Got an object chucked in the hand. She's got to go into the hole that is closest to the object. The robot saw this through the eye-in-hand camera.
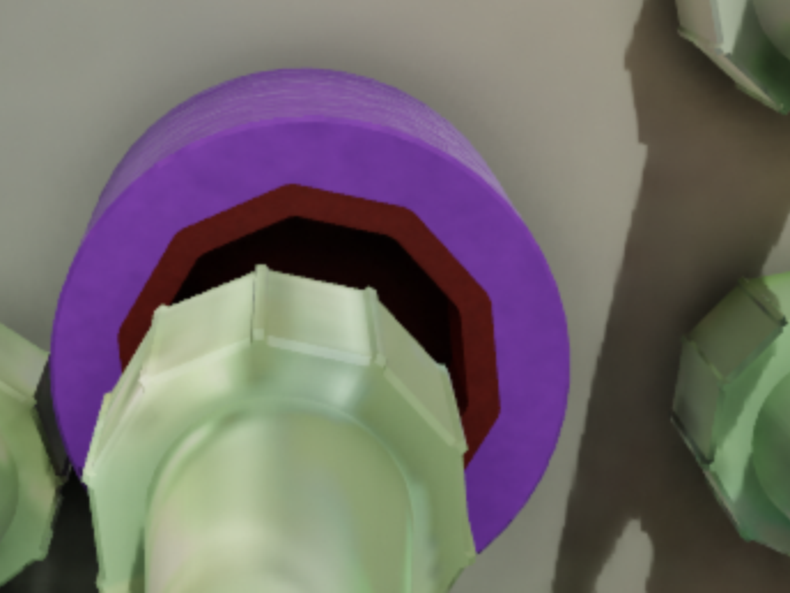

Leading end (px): (279, 432)
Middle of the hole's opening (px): (309, 373)
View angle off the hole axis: 21°
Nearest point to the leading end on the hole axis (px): (315, 449)
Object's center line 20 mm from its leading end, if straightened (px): (283, 539)
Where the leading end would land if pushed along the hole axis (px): (277, 358)
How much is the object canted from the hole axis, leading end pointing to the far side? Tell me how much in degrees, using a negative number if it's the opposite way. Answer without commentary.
-3
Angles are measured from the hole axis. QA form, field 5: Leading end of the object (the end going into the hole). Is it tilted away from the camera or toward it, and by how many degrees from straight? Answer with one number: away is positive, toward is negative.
-3°
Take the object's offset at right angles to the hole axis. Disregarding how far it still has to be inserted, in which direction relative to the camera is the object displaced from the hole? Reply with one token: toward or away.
toward
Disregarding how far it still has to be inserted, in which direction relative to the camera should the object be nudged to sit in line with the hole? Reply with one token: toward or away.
away
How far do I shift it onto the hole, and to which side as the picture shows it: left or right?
3 mm to the right
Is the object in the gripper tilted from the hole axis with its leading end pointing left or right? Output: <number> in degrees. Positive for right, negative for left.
+1
